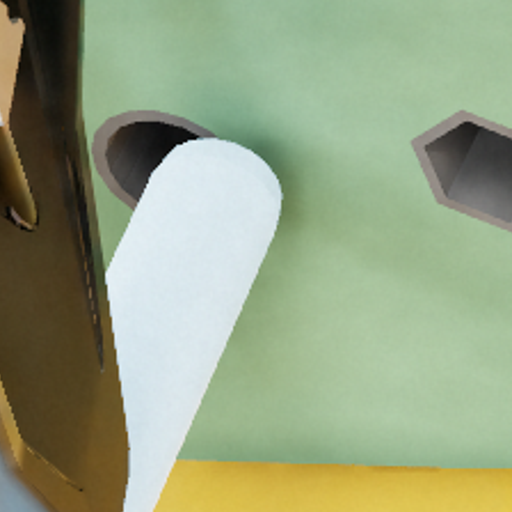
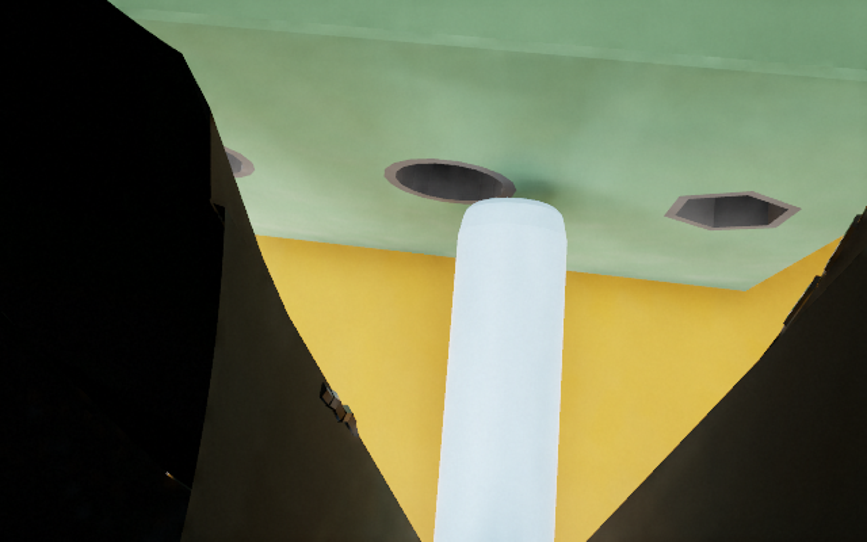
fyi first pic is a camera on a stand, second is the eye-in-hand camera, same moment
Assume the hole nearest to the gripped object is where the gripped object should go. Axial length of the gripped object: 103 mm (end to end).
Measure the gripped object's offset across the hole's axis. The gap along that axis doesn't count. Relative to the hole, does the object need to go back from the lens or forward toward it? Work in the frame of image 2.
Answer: Back from the lens, 3 mm.
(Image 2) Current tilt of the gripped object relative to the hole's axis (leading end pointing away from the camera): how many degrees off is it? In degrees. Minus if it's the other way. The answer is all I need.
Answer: 0
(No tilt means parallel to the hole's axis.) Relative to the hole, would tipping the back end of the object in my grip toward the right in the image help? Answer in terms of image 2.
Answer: No
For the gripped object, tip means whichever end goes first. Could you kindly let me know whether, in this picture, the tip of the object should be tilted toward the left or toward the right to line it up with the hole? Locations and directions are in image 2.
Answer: The tip should be tilted toward the right.
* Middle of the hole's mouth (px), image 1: (172, 171)
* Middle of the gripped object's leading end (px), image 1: (225, 176)
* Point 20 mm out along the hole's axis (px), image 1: (97, 312)
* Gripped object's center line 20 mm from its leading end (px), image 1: (160, 320)
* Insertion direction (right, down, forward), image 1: [0.35, -0.67, 0.65]
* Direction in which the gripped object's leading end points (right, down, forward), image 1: [0.30, -0.68, 0.67]
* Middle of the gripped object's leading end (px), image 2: (513, 210)
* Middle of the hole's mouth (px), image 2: (449, 183)
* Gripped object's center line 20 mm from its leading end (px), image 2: (504, 370)
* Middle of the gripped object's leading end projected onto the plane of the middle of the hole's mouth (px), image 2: (517, 183)
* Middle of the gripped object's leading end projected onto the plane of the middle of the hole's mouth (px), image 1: (238, 151)
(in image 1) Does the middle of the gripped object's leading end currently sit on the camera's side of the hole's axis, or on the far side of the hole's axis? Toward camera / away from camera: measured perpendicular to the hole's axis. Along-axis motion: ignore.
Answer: Camera's side
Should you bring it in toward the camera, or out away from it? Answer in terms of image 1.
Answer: Out away from it
